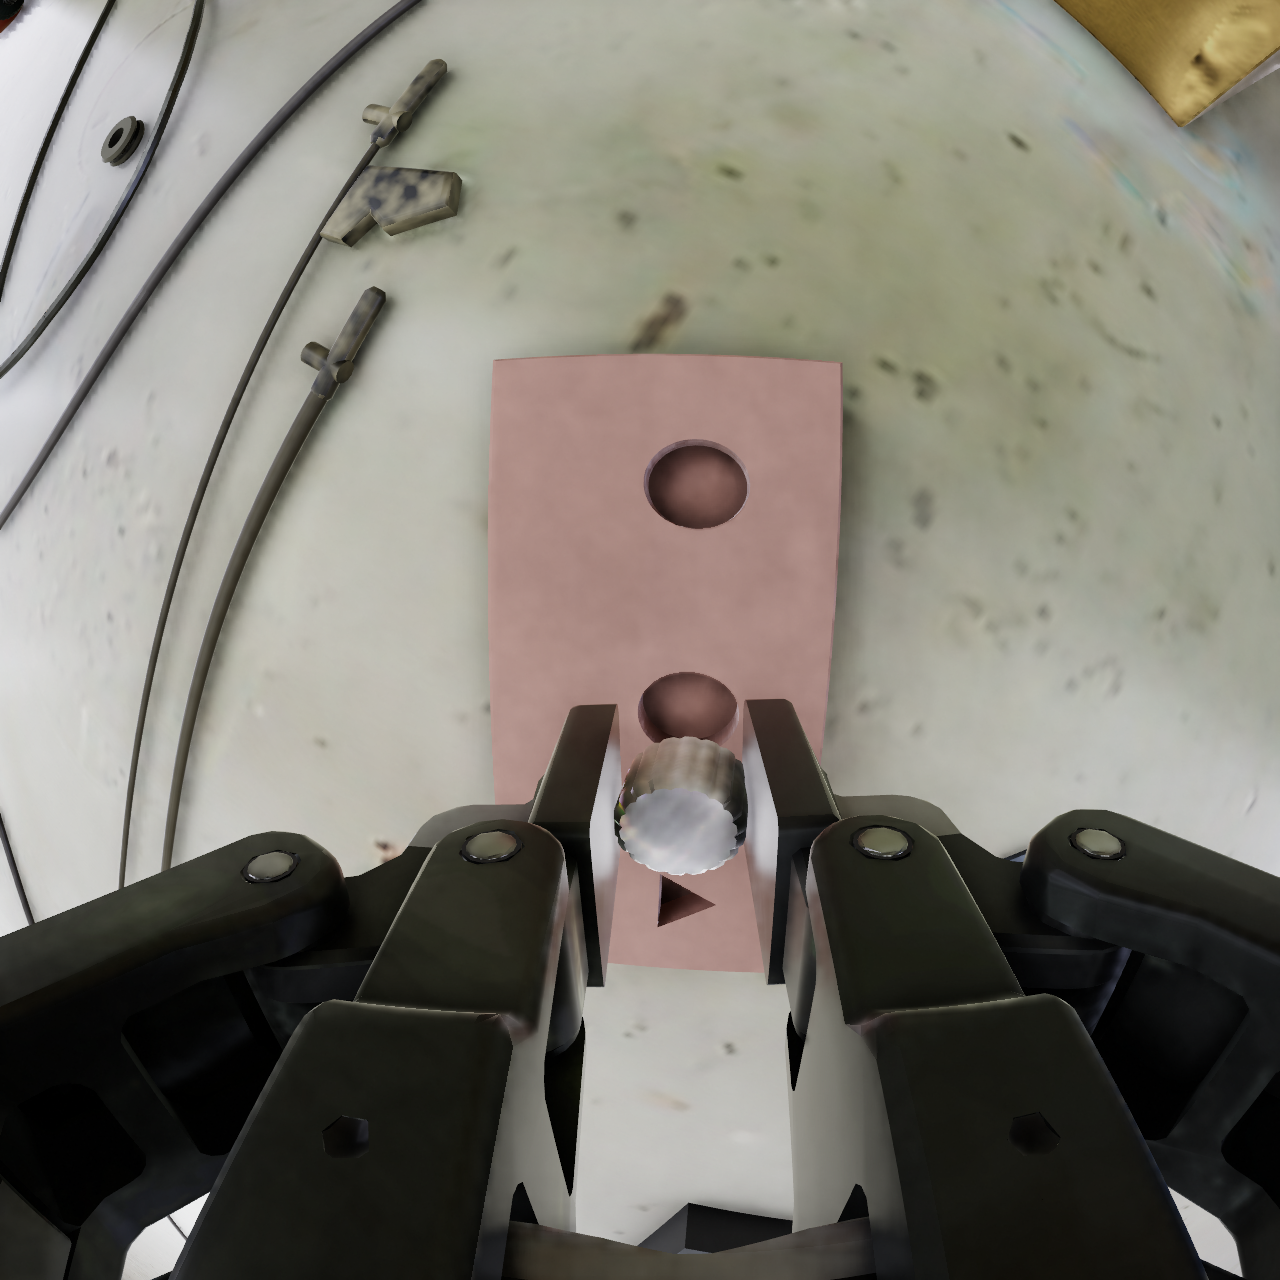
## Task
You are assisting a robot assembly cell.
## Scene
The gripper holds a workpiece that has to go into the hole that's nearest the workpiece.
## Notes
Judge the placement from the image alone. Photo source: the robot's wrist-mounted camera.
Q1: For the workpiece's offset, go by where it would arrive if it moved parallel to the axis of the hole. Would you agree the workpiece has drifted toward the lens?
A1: No
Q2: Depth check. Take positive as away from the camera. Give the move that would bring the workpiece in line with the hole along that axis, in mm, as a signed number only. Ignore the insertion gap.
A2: -1.3
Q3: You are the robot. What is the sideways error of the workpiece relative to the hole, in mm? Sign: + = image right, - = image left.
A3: +1.3 mm
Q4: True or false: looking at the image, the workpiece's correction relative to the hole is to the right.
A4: False
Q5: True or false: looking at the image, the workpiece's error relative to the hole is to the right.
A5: True
